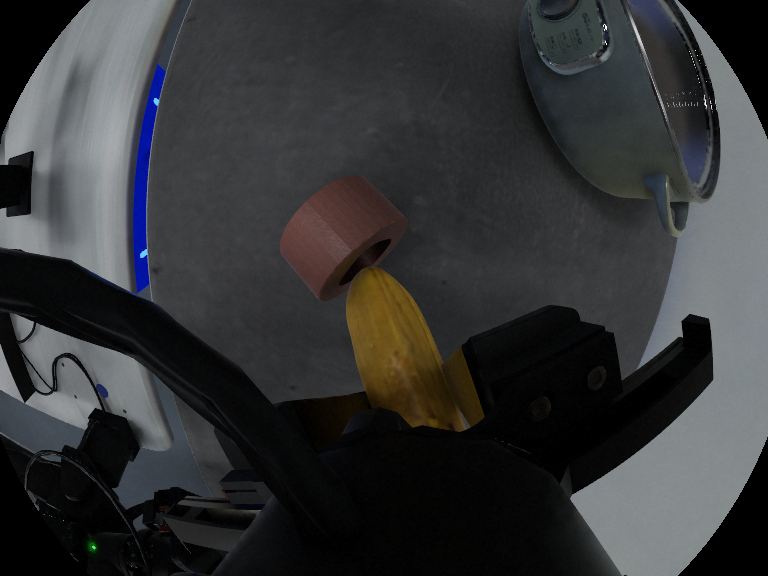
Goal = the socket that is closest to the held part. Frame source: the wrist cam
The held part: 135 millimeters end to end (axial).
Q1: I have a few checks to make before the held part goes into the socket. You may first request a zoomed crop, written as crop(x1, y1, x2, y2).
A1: crop(260, 190, 580, 510)
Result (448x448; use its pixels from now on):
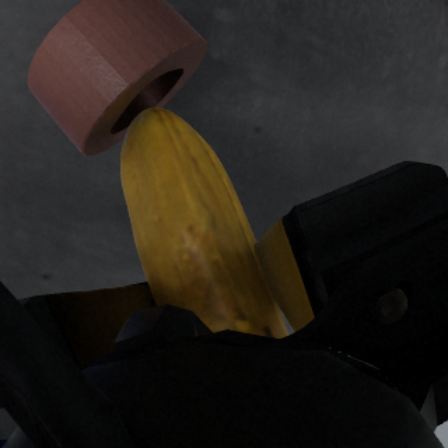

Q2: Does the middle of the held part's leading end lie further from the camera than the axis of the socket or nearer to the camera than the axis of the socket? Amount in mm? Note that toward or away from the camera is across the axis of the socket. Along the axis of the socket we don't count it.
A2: Unclear from this view: somewhere between 12.0 mm nearer and 2.0 mm nearer. I'd look again from closer, or from another side.

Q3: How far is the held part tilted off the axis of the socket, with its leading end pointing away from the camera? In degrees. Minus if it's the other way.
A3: 10

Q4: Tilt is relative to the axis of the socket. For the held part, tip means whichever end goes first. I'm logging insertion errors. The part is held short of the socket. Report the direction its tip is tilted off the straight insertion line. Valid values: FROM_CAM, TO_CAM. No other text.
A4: FROM_CAM

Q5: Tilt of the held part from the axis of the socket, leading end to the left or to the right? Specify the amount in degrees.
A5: 20° right

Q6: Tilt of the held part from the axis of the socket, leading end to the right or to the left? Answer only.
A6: right

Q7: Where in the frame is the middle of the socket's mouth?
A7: (147, 100)

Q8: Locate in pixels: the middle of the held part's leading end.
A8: (145, 110)

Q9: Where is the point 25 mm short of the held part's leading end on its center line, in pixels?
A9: (171, 177)

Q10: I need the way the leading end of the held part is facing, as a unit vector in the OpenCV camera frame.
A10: [-0.36, -0.90, 0.25]

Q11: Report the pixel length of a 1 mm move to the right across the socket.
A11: 2.8

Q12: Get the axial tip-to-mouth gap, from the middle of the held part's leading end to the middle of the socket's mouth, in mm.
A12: 3.1

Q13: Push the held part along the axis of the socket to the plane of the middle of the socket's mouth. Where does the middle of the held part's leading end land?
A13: (139, 104)

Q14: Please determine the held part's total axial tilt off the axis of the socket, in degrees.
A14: 22
